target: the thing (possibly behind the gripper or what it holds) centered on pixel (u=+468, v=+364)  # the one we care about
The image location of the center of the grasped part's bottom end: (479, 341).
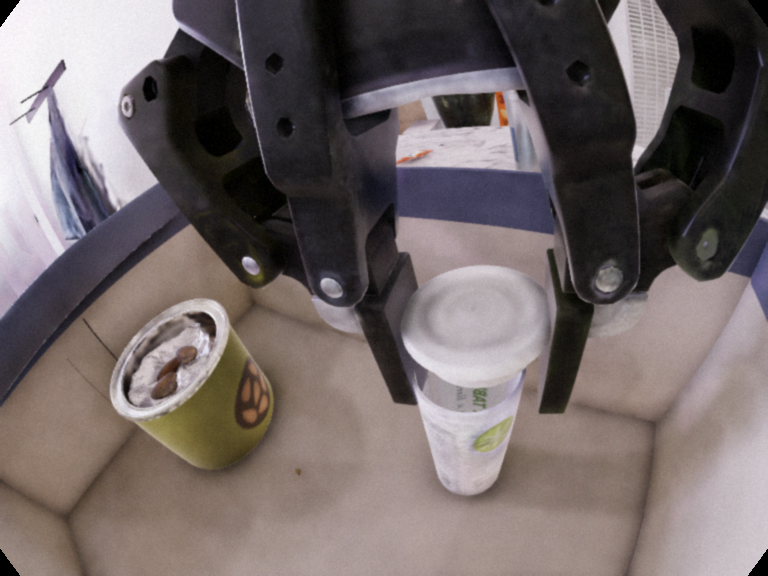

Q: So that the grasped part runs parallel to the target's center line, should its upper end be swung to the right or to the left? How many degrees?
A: right, 3 degrees
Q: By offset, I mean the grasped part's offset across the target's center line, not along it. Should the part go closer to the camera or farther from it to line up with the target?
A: Closer
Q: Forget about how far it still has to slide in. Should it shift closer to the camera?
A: Yes
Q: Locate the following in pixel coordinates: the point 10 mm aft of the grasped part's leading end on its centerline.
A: (476, 311)
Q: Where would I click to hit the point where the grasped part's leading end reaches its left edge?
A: (424, 345)
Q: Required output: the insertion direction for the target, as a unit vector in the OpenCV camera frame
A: [0.21, 0.76, 0.61]
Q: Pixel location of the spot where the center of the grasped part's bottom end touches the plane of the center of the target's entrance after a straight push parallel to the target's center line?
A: (479, 357)
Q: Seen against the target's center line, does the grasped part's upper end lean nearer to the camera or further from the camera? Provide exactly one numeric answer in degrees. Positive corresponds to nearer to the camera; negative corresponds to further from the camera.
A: -3
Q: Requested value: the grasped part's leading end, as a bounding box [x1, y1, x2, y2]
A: [424, 304, 534, 388]
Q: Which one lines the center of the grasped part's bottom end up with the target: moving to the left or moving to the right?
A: left
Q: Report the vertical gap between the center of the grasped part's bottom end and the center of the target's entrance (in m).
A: 0.0064 m
